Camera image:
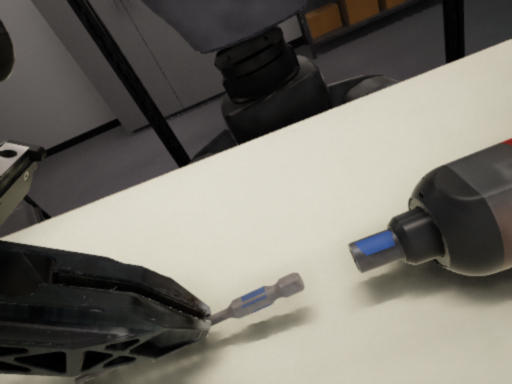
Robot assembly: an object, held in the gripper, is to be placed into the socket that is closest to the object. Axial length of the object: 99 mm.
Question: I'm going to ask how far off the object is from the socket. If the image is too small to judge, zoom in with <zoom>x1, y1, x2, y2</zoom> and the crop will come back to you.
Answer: <zoom>180, 164, 400, 384</zoom>
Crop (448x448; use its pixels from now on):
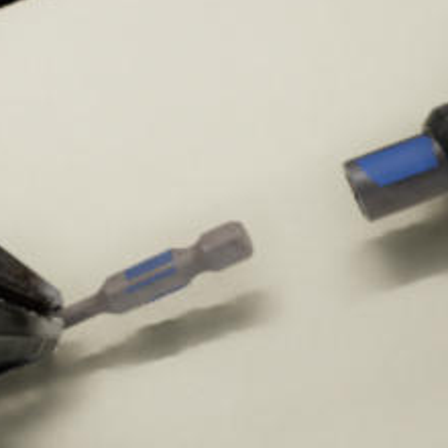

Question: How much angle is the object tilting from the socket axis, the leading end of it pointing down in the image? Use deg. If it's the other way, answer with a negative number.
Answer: -4

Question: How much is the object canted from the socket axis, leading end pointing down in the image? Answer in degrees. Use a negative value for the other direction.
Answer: -4

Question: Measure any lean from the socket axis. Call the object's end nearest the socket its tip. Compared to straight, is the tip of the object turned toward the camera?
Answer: Yes

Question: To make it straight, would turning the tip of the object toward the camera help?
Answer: No

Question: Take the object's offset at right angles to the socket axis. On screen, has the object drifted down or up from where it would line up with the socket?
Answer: Down

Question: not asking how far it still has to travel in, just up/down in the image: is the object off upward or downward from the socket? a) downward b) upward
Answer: a

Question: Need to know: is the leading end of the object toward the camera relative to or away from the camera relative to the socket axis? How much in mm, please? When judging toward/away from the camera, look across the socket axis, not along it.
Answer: Unclear from this view: somewhere between 14.0 mm toward and 7.0 mm away. A closer look or another angle would help.
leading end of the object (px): (246, 236)
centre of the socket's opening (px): (354, 193)
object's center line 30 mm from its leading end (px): (92, 306)
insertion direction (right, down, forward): [0.92, -0.38, -0.13]
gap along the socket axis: 19.1 mm
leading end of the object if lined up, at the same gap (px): (245, 233)
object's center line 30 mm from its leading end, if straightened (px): (84, 296)
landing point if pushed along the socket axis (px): (356, 196)
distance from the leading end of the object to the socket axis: 0.7 mm
